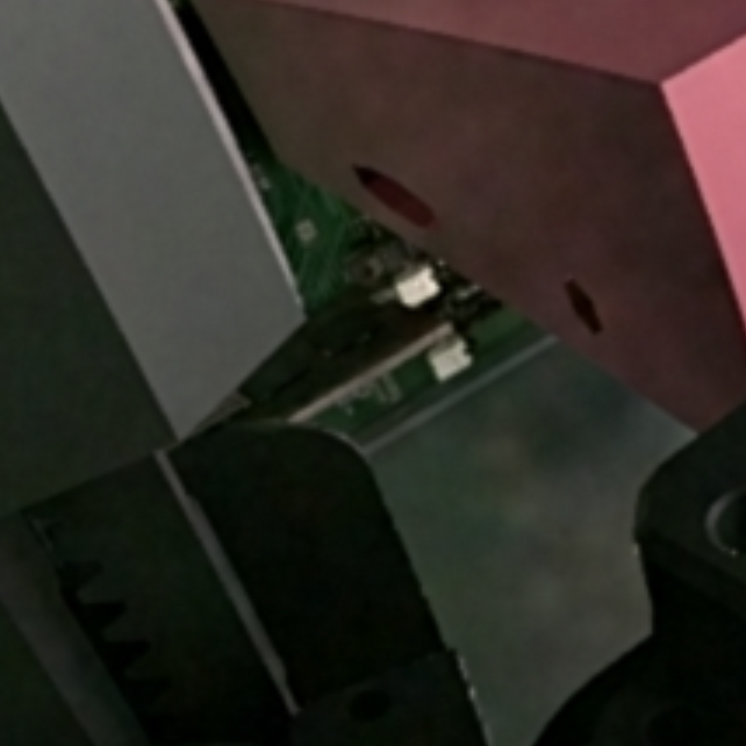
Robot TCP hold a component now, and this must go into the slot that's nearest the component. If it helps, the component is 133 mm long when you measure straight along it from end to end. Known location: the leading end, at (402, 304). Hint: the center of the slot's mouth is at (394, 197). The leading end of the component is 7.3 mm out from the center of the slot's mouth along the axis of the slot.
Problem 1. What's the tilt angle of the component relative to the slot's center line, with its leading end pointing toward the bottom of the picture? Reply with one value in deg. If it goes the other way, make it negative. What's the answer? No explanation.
0

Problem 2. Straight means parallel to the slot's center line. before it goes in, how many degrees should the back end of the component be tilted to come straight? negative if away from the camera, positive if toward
-8°

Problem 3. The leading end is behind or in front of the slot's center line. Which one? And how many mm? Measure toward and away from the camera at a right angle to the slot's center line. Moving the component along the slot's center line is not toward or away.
Hard to tell from this view: probably between 6.0 mm in front and 5.0 mm behind. A closer look or another angle would help.

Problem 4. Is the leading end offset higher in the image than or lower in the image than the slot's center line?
Lower

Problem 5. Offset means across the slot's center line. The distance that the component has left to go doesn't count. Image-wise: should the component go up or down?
Up

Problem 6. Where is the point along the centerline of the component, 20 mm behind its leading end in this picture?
(299, 366)

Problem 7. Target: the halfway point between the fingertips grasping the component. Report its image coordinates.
(166, 482)

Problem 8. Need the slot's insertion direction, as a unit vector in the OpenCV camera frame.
[0.86, -0.51, -0.08]

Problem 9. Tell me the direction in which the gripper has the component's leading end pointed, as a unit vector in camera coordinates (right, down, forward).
[0.86, -0.51, 0.06]

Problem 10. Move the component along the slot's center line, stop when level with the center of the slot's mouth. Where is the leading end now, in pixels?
(440, 282)
